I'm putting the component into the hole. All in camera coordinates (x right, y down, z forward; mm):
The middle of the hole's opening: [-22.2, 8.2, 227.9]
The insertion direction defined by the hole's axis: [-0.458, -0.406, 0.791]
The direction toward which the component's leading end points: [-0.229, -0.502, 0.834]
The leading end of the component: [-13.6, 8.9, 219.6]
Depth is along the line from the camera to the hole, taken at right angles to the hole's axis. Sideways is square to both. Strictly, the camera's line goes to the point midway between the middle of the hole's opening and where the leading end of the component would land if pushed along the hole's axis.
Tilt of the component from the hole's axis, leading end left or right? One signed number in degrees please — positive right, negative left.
14
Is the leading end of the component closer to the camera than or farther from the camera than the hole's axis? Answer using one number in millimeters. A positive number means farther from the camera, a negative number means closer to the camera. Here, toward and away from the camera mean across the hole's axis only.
0
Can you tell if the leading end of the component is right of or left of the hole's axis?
right
